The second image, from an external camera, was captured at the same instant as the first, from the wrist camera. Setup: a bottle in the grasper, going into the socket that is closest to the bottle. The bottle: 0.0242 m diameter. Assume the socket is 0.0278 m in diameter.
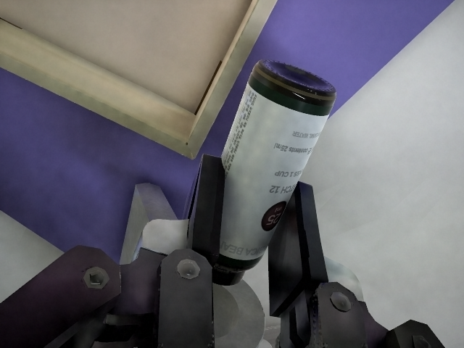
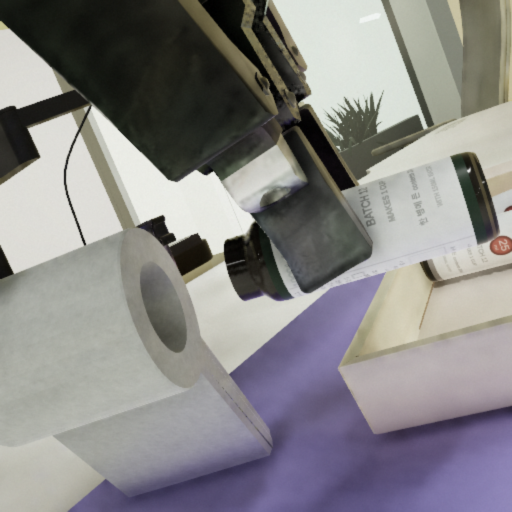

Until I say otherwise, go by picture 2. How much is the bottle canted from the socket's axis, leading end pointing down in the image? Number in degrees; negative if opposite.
-3

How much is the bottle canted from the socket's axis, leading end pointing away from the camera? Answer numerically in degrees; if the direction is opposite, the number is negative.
1
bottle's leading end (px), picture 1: [219, 265]
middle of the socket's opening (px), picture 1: [204, 306]
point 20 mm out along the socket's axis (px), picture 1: [218, 269]
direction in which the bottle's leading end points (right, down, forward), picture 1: [-0.32, 0.84, 0.45]
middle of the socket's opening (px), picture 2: [164, 306]
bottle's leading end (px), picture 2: [236, 269]
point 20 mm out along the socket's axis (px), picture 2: [227, 283]
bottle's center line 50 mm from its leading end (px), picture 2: [411, 216]
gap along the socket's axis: 24 mm
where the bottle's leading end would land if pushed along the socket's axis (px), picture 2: [161, 297]
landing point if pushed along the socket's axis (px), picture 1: [202, 311]

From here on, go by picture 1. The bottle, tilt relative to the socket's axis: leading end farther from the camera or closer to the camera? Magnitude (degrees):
closer, 3°

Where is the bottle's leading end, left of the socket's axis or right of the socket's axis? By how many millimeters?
0 mm
